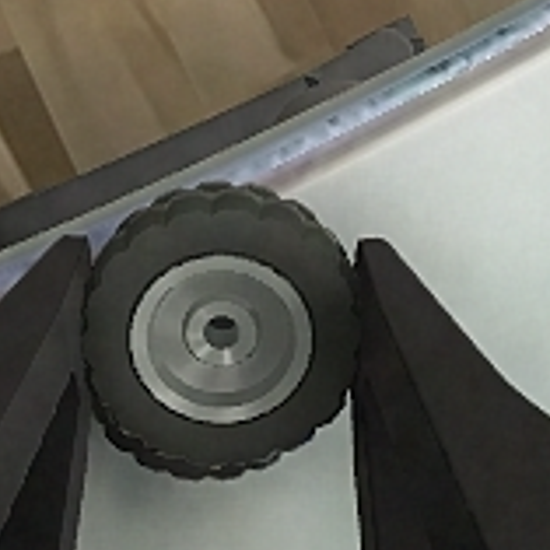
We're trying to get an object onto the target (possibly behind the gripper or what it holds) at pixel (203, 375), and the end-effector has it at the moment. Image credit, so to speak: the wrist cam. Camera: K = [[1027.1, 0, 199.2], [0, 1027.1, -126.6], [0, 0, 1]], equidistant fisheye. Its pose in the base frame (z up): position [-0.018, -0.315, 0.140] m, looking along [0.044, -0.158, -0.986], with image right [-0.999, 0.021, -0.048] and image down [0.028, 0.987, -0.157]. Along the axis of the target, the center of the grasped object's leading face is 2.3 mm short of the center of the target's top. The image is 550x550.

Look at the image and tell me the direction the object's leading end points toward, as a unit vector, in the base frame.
[0.01, -0.02, -1.00]

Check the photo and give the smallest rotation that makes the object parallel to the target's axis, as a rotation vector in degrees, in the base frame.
[1, 0, 0]

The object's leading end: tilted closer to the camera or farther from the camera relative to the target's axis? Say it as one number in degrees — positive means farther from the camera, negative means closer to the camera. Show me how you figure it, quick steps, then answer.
If it were straight, the object would be seen about 15° from end-on
It's seen about 16° from end-on
Its rear end leans 16 - 15 = 1° farther from the camera, so its leading end points closer to the camera
Final answer: -1

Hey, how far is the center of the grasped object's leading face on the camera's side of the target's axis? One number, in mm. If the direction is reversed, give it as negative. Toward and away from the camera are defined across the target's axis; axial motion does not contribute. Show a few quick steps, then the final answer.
Leading end at [223, 305], target at [203, 375]
Gap along the axis ≈ 2.3 mm
Pushed straight on, it lands at [224, 300]
Its miss has a component of 77.4 px closer to the camera
Scale that way ≈ 7.98 px/mm
Offset = 77.4 / 7.98 = 9.7 mm
Final answer: 9.7

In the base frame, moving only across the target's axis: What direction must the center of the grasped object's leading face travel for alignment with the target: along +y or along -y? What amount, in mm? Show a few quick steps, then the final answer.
Move right ≈ -1.3 mm, along [-0.99, 0.13, 0.00]
Move farther from the camera ≈ 9.7 mm, along [0.13, 0.99, 0.00]
y: -1.3 × 0.13 + 9.7 × 0.99 = 9.4 mm
Final answer: +y, 9.4 mm

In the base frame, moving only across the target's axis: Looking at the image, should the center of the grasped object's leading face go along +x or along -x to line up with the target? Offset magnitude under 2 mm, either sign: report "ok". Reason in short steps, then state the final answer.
Move right ≈ -1.3 mm, along [-0.99, 0.13, 0.00]
Move farther from the camera ≈ 9.7 mm, along [0.13, 0.99, 0.00]
x: -1.3 × -0.99 + 9.7 × 0.13 = 2.5 mm
Final answer: +x

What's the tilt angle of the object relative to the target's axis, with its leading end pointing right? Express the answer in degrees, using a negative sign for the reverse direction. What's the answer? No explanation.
-1
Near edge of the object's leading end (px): [238, 179]
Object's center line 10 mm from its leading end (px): [221, 331]
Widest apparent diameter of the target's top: 247 px
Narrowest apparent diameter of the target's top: 224 px
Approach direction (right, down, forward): [0.05, 0.16, 0.99]
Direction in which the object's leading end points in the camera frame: [0.04, 0.14, 0.99]
